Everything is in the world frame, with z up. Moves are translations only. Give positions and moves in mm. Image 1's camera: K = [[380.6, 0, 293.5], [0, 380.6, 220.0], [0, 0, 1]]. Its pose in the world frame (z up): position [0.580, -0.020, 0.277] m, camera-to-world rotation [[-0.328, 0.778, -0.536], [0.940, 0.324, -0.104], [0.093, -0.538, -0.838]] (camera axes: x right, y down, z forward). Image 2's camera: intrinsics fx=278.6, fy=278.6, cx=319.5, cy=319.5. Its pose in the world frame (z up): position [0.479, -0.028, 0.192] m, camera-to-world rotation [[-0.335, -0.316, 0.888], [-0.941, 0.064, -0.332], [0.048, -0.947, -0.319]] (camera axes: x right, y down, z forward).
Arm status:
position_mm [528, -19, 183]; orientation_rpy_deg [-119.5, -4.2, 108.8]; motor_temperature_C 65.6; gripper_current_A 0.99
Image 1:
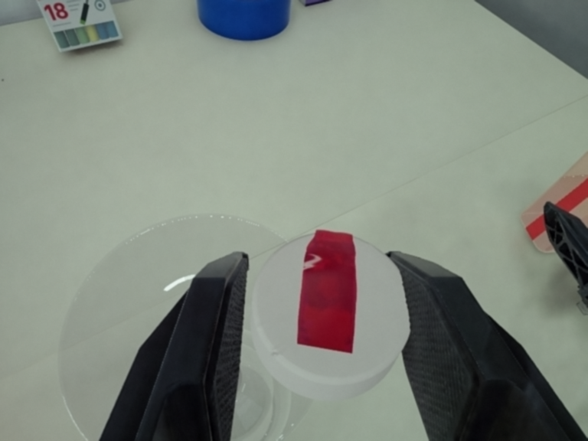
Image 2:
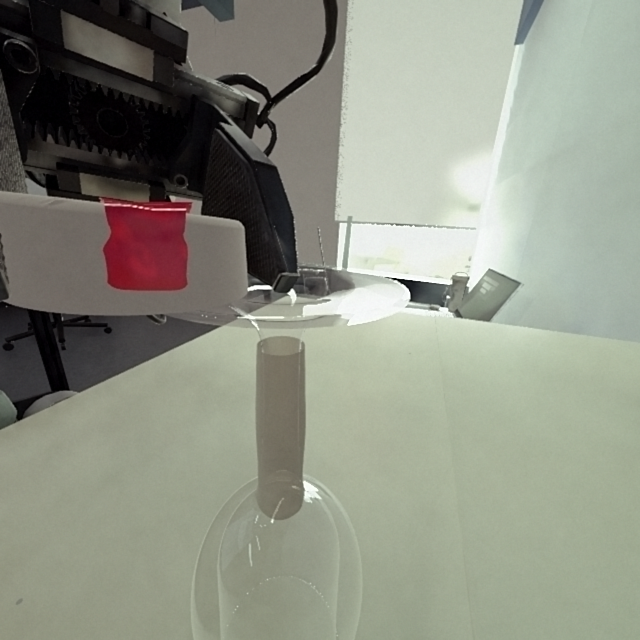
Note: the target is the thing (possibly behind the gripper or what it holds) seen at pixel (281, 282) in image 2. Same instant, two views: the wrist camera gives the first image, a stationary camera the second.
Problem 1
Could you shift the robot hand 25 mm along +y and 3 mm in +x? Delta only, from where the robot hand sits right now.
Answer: [3, 25, 0]
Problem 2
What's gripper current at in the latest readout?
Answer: 0.99 A
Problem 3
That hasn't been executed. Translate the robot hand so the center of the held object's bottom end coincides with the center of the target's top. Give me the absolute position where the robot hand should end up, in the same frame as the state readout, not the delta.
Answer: [540, -50, 181]
